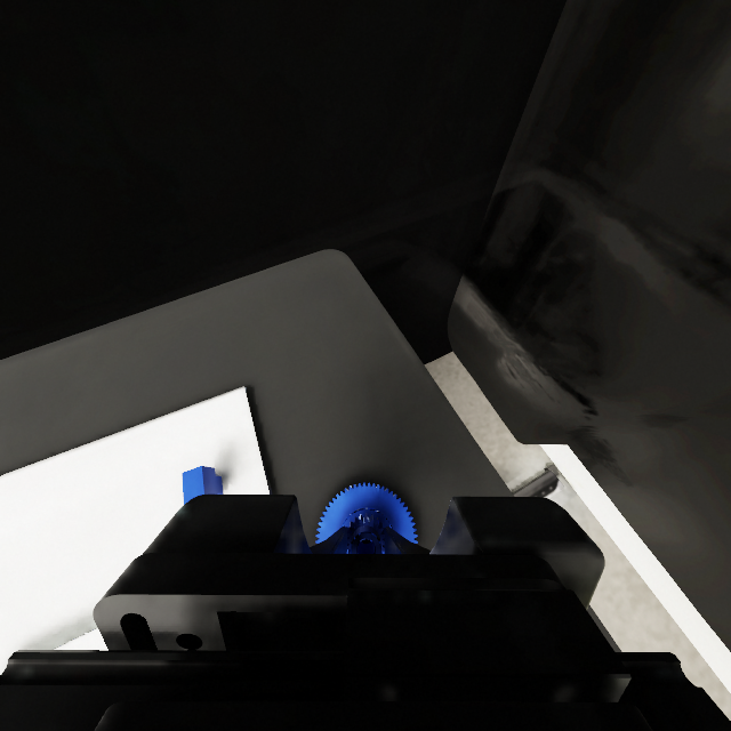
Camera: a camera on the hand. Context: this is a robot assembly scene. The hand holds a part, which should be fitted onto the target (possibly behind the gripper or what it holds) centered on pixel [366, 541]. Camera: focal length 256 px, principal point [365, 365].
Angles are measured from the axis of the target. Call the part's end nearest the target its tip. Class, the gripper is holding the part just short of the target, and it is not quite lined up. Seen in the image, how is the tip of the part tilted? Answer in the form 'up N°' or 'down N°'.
up 10°

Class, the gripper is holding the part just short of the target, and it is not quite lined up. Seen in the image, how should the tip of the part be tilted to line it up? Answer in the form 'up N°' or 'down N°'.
down 10°

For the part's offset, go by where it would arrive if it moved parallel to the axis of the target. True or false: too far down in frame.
False

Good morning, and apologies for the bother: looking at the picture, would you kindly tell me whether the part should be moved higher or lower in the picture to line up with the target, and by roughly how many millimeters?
Lower, by 4 mm
